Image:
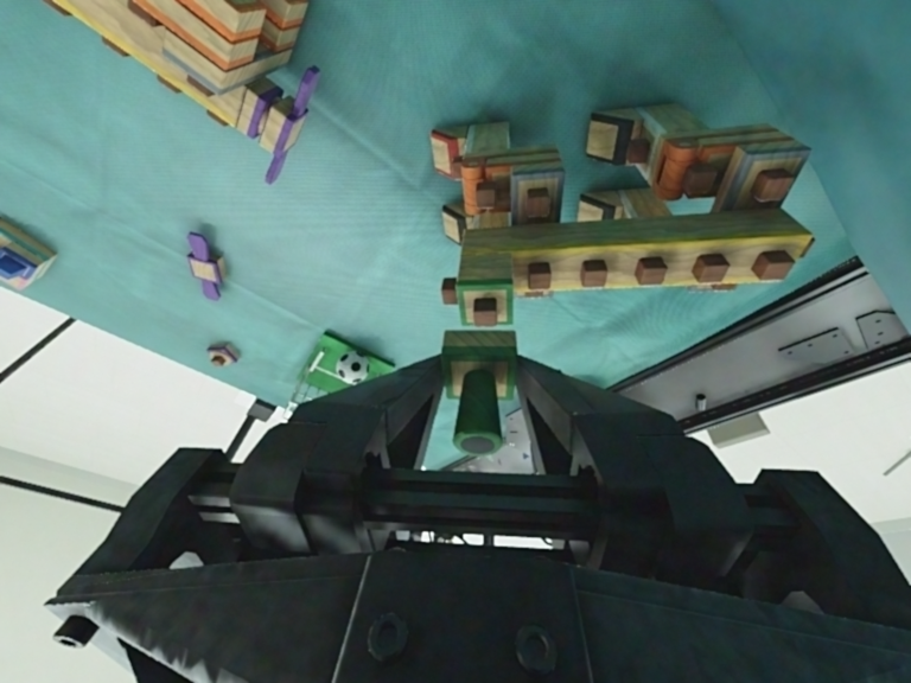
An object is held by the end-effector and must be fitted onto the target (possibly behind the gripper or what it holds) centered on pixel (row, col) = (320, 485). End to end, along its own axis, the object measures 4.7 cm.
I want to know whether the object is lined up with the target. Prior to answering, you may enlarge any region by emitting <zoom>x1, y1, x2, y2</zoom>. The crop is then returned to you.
<zoom>300, 210, 560, 470</zoom>
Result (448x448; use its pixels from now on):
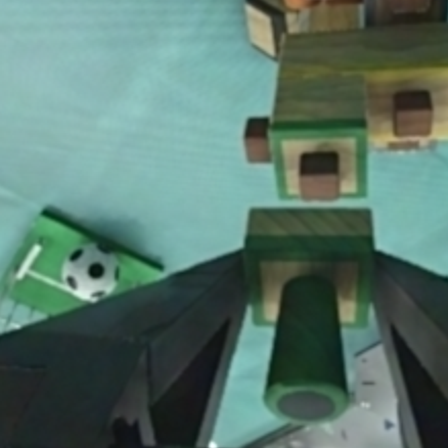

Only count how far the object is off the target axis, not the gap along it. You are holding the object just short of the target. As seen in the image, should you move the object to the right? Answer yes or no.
Yes

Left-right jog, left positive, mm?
-1.7 mm

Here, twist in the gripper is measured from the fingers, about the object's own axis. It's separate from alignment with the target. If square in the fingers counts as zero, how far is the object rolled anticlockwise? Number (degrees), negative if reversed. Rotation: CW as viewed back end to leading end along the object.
0

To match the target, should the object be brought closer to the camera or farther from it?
Farther

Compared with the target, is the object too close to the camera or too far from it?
Too close

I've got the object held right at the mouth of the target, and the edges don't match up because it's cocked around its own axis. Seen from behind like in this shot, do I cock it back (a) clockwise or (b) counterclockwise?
b

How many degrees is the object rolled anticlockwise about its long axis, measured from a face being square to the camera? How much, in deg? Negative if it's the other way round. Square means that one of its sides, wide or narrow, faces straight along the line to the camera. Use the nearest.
+2

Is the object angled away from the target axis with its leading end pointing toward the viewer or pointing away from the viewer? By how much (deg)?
1 degree away
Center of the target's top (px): (319, 190)
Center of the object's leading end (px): (310, 247)
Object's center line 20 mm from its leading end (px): (308, 306)
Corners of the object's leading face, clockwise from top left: (247, 204), (373, 204), (366, 285), (256, 283)
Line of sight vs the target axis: 42 degrees
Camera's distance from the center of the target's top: 19.8 cm
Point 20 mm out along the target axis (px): (317, 235)
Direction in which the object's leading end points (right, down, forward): [0.07, -0.71, 0.71]

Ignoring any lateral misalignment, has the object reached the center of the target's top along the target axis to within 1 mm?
No
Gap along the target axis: 3.44 cm
